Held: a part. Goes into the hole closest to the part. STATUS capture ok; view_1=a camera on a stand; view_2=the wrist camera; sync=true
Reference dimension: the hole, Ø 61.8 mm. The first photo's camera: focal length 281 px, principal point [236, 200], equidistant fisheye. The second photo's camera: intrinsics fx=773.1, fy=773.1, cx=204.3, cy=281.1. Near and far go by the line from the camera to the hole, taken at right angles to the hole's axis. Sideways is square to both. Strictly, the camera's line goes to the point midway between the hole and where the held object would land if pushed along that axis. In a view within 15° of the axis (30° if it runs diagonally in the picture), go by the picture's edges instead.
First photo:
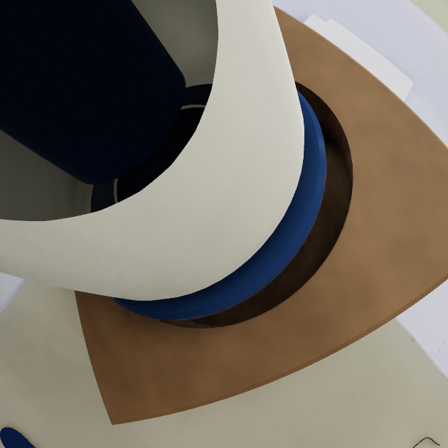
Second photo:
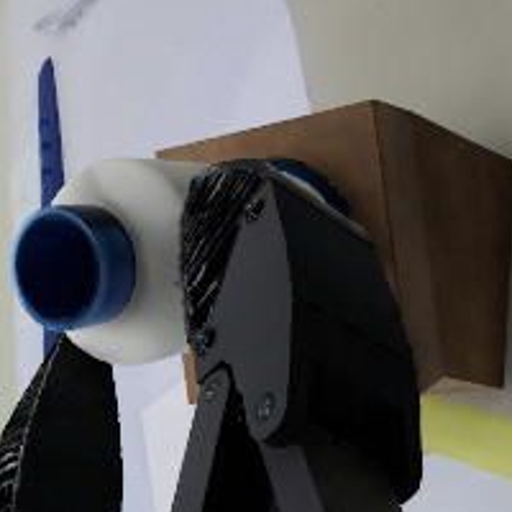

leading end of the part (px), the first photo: [181, 173]
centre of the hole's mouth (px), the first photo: [199, 174]
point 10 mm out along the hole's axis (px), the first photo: [175, 150]
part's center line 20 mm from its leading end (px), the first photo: [120, 116]
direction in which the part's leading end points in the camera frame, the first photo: [0.33, 0.38, 0.86]
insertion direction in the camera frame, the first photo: [0.34, 0.37, 0.86]
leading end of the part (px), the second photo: [277, 247]
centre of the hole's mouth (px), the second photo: [273, 245]
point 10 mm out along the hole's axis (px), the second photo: [260, 247]
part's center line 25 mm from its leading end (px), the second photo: [242, 251]
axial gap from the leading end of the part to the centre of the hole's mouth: 2.7 mm
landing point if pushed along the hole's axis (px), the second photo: [281, 246]
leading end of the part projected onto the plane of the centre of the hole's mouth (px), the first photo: [187, 179]
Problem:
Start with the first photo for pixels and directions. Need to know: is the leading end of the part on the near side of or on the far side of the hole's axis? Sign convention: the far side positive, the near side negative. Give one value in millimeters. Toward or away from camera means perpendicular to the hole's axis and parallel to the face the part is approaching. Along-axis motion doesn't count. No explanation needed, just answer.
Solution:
1.5
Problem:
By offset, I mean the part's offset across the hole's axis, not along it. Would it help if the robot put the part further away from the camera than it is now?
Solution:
No
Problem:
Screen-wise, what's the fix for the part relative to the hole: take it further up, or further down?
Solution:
Take it further up on the screen.
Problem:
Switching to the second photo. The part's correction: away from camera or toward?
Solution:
Away from the camera.
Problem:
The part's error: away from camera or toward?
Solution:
Toward the camera.
